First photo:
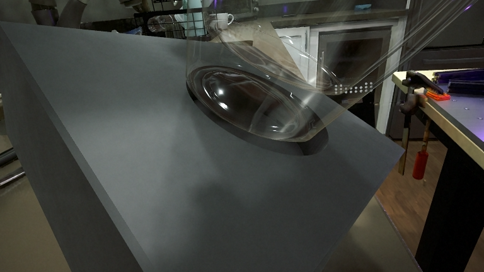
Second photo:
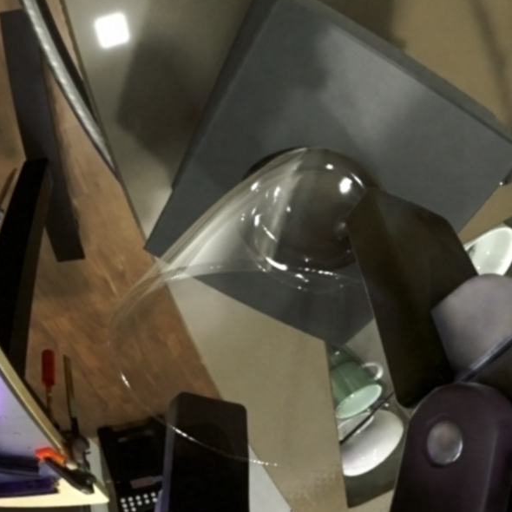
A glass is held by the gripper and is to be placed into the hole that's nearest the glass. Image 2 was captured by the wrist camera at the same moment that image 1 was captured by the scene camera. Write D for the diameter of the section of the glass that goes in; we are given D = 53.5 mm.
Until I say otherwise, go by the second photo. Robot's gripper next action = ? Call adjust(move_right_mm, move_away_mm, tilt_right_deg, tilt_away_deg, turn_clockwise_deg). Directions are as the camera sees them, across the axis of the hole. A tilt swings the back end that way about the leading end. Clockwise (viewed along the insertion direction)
adjust(-2.5, 6.6, 1, 0, 0)

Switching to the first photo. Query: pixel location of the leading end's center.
[252, 100]

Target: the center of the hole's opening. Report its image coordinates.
[260, 103]

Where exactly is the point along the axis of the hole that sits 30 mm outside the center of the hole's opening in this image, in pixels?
[302, 19]

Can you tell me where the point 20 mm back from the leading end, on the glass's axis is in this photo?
[281, 43]

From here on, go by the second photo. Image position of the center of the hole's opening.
[307, 216]

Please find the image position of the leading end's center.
[316, 205]

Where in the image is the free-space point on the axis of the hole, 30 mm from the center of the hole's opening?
[299, 272]

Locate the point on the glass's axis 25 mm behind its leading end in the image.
[309, 251]

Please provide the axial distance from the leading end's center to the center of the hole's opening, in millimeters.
2.5

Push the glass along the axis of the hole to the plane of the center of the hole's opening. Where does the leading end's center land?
[317, 201]

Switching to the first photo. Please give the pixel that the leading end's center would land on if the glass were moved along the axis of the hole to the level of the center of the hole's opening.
[249, 106]
